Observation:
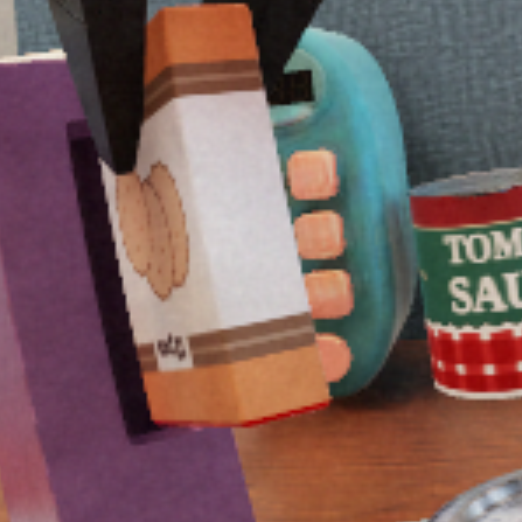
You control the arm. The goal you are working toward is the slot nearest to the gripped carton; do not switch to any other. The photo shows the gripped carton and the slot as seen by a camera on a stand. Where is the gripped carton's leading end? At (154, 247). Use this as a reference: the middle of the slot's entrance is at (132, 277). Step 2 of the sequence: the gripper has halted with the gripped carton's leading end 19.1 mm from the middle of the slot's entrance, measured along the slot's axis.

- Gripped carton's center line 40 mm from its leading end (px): (224, 215)
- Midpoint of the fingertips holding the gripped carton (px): (163, 163)
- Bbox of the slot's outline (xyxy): [64, 114, 206, 447]
